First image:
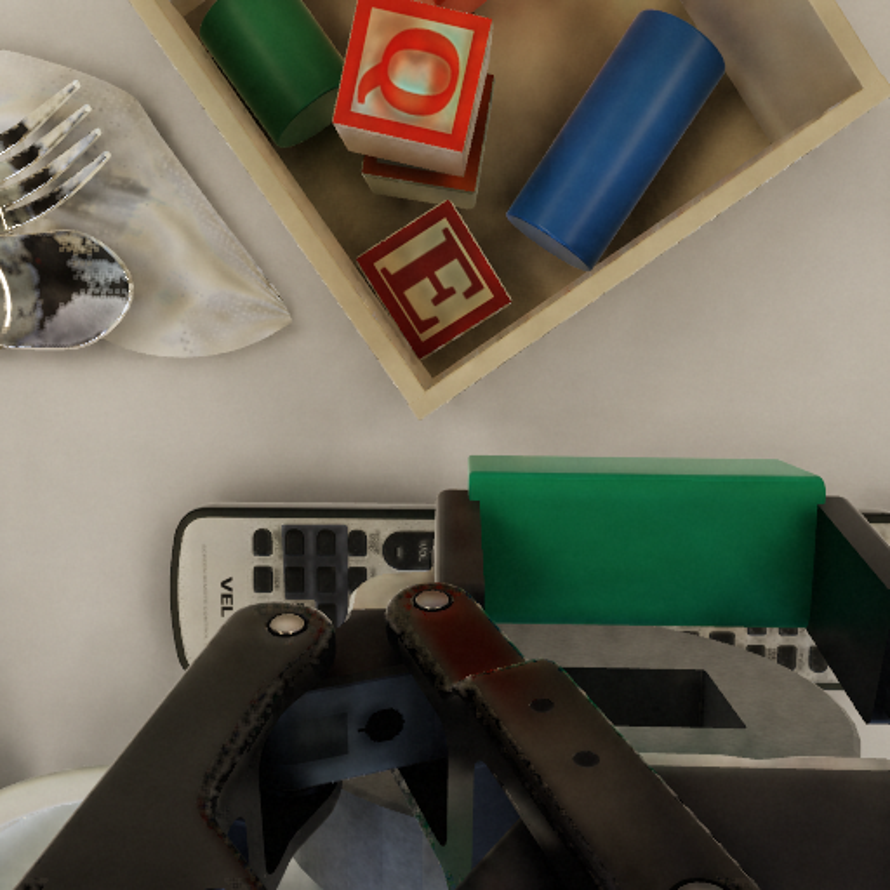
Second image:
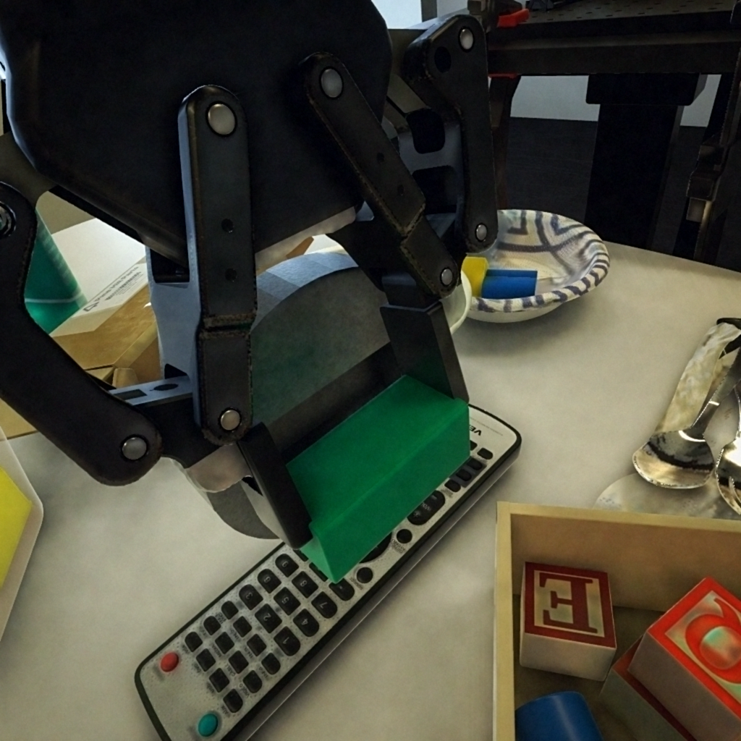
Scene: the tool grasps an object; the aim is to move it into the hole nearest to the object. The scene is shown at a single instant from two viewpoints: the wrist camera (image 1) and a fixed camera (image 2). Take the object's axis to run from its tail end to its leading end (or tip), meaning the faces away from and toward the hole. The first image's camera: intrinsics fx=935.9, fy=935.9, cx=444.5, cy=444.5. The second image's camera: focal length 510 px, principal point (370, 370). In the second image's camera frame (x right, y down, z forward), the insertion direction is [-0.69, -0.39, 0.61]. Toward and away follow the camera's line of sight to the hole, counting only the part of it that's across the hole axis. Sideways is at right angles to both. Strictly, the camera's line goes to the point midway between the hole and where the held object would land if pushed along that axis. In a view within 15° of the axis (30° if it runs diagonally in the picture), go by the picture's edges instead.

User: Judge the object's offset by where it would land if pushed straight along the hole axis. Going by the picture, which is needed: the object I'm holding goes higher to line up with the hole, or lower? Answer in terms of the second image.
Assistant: higher
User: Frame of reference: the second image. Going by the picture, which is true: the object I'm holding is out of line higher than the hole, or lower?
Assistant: lower
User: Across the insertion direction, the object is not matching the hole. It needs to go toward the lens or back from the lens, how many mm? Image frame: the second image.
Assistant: Back from the lens, 10 mm.
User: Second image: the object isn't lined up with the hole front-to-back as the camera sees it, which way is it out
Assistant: forward, toward the camera
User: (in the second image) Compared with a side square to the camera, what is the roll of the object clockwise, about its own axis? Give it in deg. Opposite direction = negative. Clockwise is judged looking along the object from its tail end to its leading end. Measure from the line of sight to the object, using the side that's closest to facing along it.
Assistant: 26
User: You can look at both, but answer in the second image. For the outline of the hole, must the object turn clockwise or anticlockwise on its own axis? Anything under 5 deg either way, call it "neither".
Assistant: neither
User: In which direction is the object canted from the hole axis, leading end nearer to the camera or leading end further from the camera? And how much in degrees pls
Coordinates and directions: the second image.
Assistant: Further, 1 deg
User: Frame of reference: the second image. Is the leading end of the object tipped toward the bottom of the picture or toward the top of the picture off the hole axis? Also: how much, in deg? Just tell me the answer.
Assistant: 0 deg
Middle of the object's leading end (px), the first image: (628, 607)
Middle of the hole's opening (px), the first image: (557, 693)
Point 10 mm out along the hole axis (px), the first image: (558, 642)
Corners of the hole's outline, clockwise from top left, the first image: (397, 663), (704, 669), (748, 728), (384, 721)
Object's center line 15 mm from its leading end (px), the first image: (631, 528)
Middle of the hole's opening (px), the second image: (339, 411)
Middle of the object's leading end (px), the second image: (346, 448)
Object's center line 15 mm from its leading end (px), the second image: (378, 471)
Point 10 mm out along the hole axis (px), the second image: (358, 424)
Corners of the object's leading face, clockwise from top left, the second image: (259, 480), (405, 370), (412, 423), (281, 532)
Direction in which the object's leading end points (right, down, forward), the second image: [-0.69, -0.38, 0.62]
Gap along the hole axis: 18 mm
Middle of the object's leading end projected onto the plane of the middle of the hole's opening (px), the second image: (311, 422)
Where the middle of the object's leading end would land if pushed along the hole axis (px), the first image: (625, 703)
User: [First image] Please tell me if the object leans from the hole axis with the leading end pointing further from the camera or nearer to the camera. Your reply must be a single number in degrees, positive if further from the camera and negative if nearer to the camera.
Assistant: 1
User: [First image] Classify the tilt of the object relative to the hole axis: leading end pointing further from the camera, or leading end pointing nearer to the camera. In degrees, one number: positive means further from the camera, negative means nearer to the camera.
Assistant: 1
